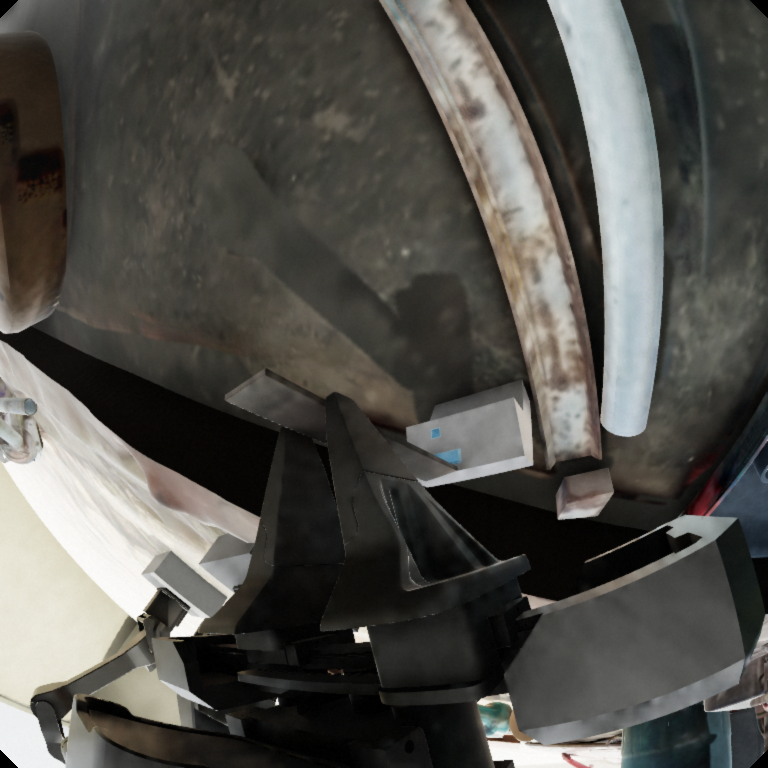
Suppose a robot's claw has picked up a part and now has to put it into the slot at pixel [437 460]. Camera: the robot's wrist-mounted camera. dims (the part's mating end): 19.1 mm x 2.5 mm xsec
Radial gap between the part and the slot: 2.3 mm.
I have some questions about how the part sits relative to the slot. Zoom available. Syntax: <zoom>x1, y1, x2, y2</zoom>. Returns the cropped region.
<zoom>390, 410, 500, 520</zoom>
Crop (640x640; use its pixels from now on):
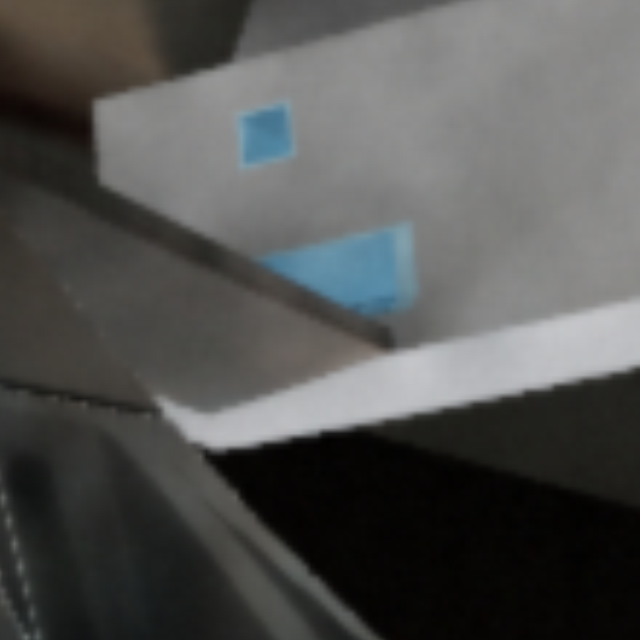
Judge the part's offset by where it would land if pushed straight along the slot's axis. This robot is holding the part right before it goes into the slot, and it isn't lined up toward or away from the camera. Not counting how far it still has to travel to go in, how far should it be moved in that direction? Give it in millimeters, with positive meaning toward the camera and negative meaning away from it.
-7 mm
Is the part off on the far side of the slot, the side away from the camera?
No
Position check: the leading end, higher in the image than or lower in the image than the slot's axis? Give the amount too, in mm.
6 mm lower
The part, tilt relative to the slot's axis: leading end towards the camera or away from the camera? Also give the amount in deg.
5 deg towards
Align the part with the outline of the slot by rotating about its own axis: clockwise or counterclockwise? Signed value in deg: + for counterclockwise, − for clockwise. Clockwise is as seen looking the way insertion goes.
-8
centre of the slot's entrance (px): (279, 294)
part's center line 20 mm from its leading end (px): (184, 325)
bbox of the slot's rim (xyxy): [164, 231, 400, 354]
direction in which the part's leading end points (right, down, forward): [0.60, 0.40, 0.69]
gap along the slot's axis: 3 mm
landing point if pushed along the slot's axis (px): (315, 382)
